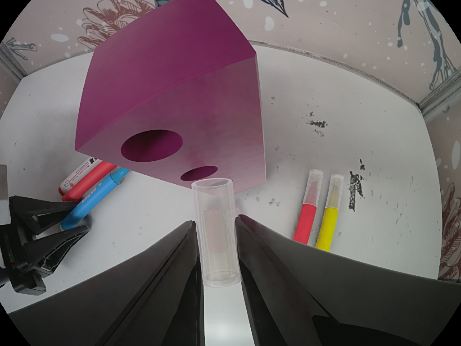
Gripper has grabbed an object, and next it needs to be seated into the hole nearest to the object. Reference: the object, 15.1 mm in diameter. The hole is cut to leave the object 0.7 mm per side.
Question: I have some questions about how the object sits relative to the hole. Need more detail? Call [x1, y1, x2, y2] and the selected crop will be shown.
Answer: [80, 96, 330, 346]
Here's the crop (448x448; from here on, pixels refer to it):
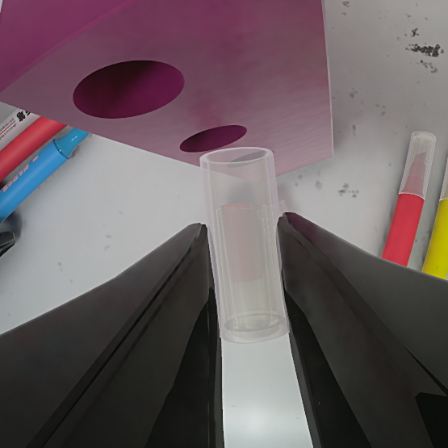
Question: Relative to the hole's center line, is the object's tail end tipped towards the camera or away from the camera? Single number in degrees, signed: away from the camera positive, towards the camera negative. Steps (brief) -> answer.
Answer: If it were straight, the object would be seen about 77° from end-on
It's seen about 78° from end-on
Its tail end leans 78 - 77 = 1° away from the camera, so its leading end points towards the camera
=> 1
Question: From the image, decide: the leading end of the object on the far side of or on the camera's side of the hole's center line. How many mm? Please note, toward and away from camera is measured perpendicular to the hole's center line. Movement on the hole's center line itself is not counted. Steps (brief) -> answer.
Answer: Leading end at (236, 156), hole at (213, 139)
Gap along the axis ≈ 7.3 mm
Pushed straight in, it lands at (226, 123)
Its miss has a component of 11.8 px towards the camera
Scale that way ≈ 1.39 px/mm
Offset = 11.8 / 1.39 = 8.5 mm
=> 8.5 mm to the camera's side
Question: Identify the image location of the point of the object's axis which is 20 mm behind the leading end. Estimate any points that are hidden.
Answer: (246, 254)
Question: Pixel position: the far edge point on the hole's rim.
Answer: (216, 148)
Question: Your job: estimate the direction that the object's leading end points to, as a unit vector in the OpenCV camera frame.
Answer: [-0.11, -0.96, 0.26]
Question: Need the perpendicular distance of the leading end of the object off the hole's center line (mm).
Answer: 9.3
